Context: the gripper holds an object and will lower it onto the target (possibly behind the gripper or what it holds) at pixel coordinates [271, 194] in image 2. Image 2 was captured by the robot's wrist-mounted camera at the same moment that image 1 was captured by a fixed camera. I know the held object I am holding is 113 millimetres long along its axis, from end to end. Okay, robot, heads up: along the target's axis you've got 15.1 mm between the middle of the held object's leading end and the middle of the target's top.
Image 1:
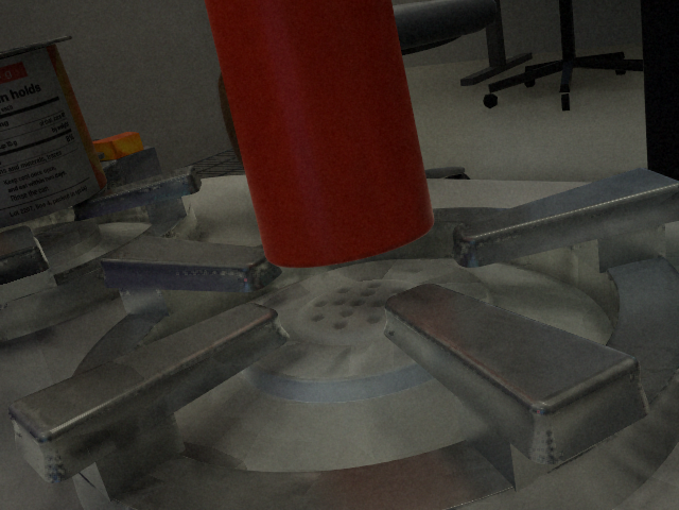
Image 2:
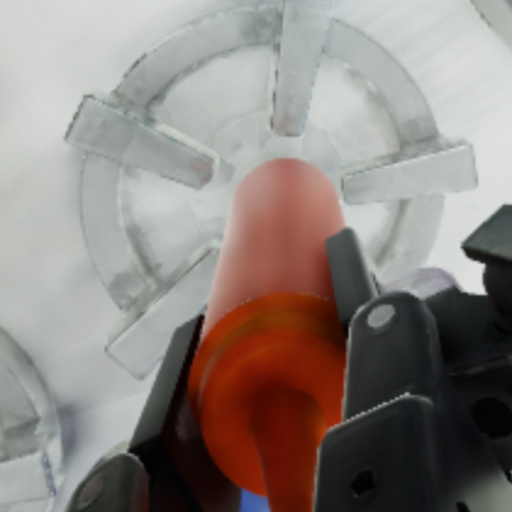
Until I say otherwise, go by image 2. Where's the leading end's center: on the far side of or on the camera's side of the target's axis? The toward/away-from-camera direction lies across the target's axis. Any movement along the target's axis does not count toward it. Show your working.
Image 2: leading end at [285, 210], target at [271, 194]
Image 1: leading end at [350, 242], target at [360, 301]
Let g be the gap along the axis, d the offset away from image 2's camera, and s the offset to the right in image 2
s ≈ 2.9 mm
In image 2 it looks 6.3 mm out along the axis: 0.35 g + 0.94 d - 0.02 s = 6.3
In image 1 it looks 12.5 mm out along the axis: 0.91 g - 0.21 d - 0.36 s = 12.5
Solving: g = 15.1 mm, d = 1.1 mm
So: Far side
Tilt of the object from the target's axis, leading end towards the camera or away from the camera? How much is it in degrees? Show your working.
Leading end at [285, 210]
50 mm back along its center line: [287, 289]
If it were straight, that would be at [312, 290]
The difference has a component of 9.4 px towards the camera
At about 4.01 px/mm, that's 9.4 / 4.01 = 2.3 mm
Its rear end leans asin(2.3 / 50) = 3° that way, so its leading end points away from the camera
So: Away, 3°
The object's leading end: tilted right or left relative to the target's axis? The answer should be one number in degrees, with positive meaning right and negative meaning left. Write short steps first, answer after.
Leading end at [285, 210]
50 mm back along its center line: [287, 289]
If it were straight, that would be at [312, 290]
The difference has a component of 24.0 px left
At about 4.25 px/mm, that's 24.0 / 4.25 = 5.6 mm
Its rear end leans asin(5.6 / 50) = 6° that way, so its leading end points right
So: 6
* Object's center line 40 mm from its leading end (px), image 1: [306, 45]
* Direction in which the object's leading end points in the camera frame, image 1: [0.21, 0.95, 0.23]
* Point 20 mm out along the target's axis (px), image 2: [277, 216]
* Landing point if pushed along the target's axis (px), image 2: [280, 194]
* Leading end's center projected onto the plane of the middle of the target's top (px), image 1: [363, 307]
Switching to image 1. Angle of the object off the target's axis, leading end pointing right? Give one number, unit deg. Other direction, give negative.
1
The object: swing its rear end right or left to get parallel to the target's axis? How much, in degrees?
Right, 1°
